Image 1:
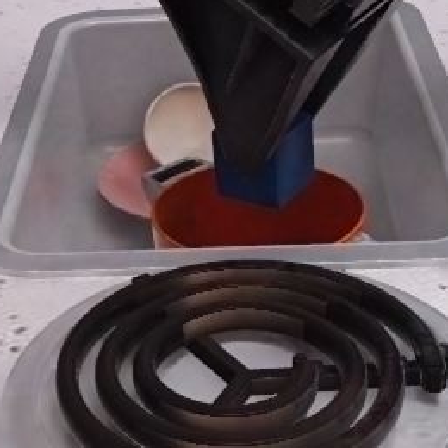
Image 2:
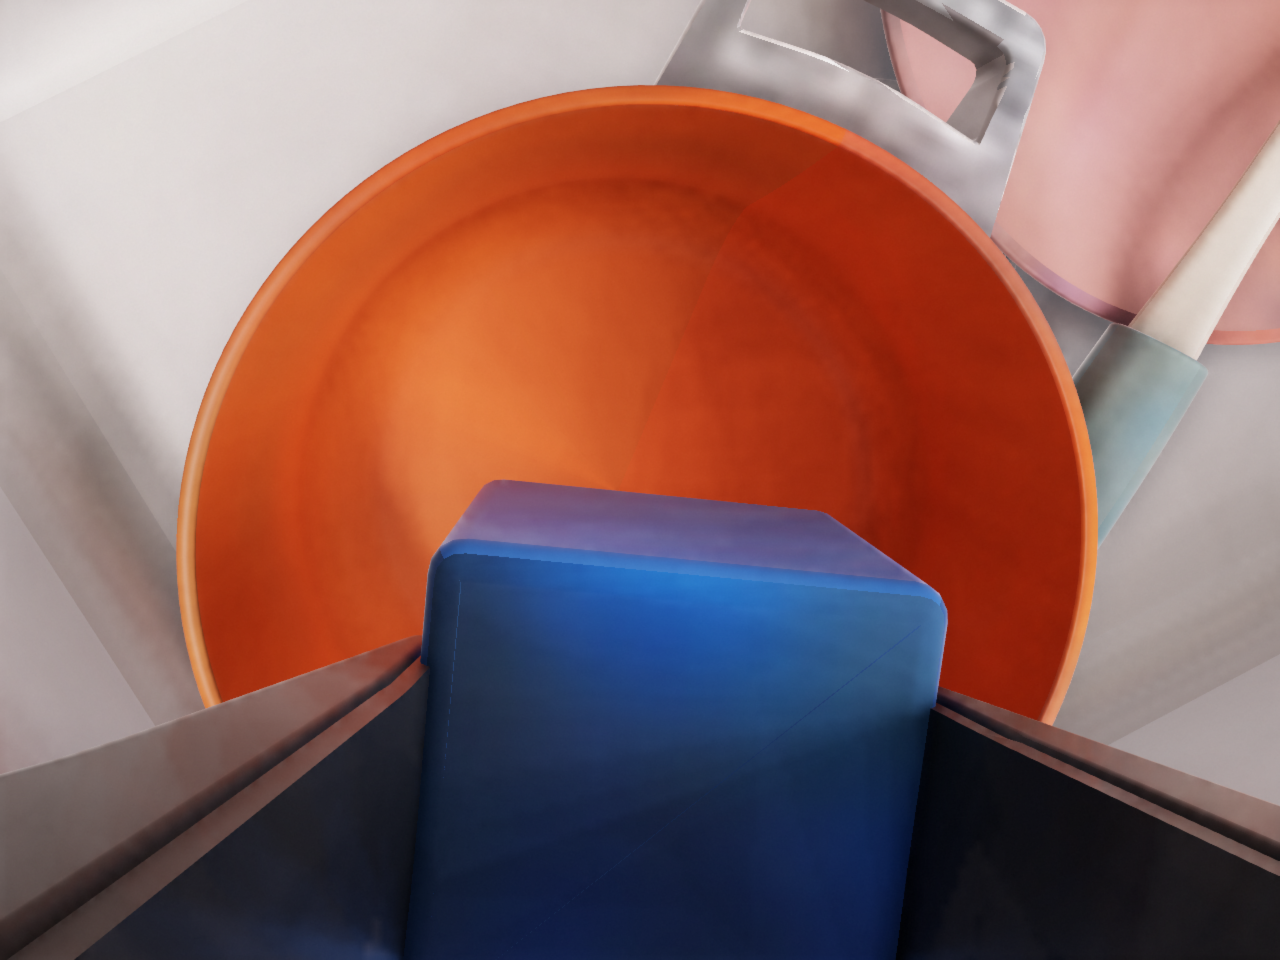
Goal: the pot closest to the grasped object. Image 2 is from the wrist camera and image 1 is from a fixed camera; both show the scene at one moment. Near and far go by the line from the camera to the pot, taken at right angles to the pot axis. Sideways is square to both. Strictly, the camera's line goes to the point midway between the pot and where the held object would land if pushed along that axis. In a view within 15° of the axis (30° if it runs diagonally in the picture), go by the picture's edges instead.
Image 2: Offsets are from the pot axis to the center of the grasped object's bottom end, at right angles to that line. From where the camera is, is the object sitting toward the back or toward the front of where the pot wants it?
back
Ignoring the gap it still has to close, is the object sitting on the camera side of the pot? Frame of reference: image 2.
No
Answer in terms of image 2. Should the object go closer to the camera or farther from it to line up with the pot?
Closer
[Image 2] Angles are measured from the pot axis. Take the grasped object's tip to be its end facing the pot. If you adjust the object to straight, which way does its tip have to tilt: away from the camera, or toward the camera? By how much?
Toward the camera, 3 degrees
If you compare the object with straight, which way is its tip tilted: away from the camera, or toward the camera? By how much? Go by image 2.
Away from the camera, 3 degrees
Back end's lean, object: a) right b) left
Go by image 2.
b
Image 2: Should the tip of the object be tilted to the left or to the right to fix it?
The tip should be tilted to the left.
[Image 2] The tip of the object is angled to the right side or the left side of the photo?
It is angled to the right side.
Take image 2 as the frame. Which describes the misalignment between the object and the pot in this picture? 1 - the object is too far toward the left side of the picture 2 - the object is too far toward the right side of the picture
1
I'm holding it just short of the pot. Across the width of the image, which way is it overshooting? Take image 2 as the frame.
To the left.
